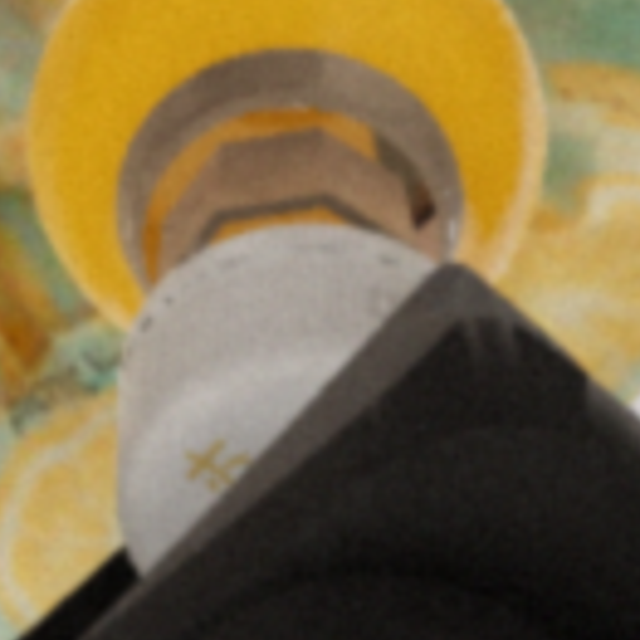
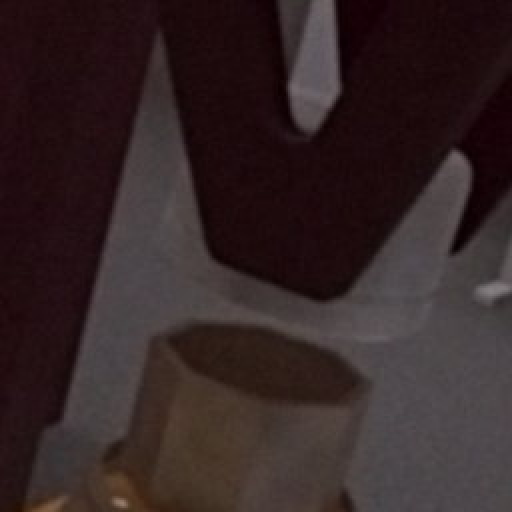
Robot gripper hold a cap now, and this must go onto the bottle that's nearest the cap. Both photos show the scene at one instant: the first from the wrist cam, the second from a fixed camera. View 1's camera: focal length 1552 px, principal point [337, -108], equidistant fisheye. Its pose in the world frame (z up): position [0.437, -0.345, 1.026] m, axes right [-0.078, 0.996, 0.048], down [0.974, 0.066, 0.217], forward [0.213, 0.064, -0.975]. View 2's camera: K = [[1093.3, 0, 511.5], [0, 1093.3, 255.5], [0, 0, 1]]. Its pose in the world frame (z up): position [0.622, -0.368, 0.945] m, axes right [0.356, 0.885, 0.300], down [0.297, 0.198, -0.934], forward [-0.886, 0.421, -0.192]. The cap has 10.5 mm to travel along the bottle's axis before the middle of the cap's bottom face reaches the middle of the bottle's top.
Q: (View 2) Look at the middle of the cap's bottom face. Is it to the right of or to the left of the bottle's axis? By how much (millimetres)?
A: Right, 0.6 mm

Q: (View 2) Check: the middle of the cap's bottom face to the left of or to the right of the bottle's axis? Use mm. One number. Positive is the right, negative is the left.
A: 0.6

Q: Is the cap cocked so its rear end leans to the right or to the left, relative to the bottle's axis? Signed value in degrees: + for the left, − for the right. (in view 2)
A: -2

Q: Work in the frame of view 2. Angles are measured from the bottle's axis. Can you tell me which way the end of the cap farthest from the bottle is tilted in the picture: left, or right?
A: Right

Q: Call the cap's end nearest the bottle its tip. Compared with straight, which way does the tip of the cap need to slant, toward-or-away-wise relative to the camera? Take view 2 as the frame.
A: Toward the camera

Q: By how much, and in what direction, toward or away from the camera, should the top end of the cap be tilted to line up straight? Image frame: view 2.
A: 3° away from the camera

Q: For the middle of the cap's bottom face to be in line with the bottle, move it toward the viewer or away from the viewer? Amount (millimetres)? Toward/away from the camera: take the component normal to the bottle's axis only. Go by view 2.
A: Away, 0.1 mm
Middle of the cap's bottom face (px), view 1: [304, 381]
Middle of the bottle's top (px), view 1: [295, 320]
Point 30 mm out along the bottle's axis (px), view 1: [305, 510]
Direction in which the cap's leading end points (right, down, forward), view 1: [-0.07, -0.27, 0.96]
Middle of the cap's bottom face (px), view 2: [295, 278]
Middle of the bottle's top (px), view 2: [266, 361]
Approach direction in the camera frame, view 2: [-0.30, 0.93, 0.19]
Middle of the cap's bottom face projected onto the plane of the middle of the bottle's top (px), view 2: [271, 362]
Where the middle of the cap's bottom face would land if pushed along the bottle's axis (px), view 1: [301, 323]

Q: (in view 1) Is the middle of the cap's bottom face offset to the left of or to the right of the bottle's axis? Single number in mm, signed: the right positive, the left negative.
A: 0.5

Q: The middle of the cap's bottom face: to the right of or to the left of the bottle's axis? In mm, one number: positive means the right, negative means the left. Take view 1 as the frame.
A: 0.5
